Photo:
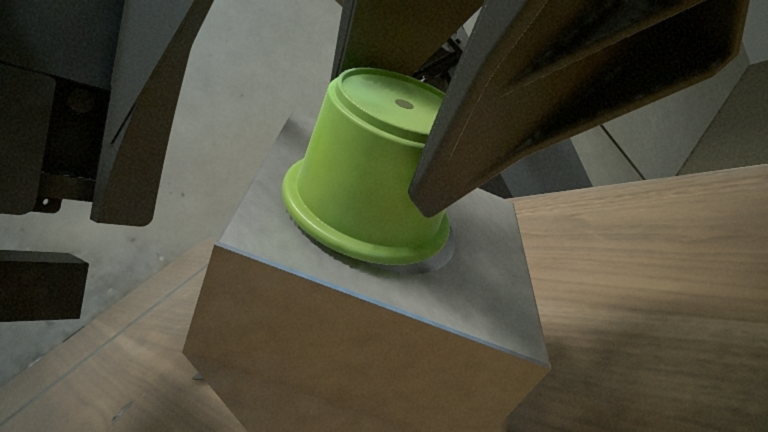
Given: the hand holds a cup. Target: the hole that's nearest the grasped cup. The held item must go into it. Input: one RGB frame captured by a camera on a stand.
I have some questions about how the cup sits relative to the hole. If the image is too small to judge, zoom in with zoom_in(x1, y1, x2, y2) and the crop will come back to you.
zoom_in(170, 20, 570, 420)
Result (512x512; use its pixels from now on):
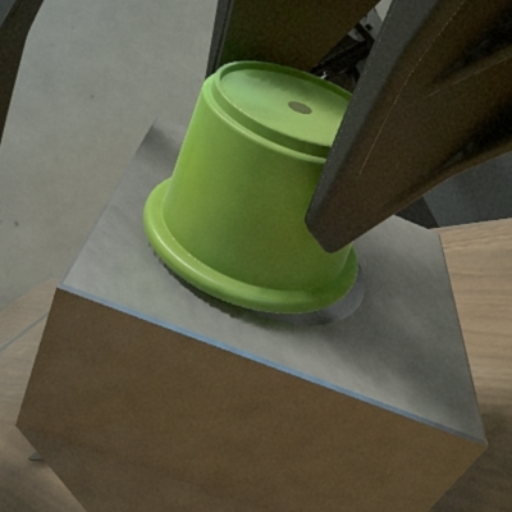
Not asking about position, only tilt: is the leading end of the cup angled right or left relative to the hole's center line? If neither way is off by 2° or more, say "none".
Right
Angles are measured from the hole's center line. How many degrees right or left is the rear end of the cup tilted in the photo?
5° left.
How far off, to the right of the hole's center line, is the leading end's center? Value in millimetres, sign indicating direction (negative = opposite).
-3.4
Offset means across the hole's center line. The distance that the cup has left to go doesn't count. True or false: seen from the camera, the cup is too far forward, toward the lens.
True
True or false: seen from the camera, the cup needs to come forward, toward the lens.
False
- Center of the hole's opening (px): (265, 244)
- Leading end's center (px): (251, 239)
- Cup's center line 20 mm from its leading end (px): (278, 165)
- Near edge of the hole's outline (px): (236, 306)
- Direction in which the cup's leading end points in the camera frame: [-0.31, 0.78, 0.54]
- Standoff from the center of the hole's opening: 2.3 mm
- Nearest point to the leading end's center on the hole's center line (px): (269, 237)
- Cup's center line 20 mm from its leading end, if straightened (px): (286, 168)
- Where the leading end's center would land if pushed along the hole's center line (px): (248, 247)
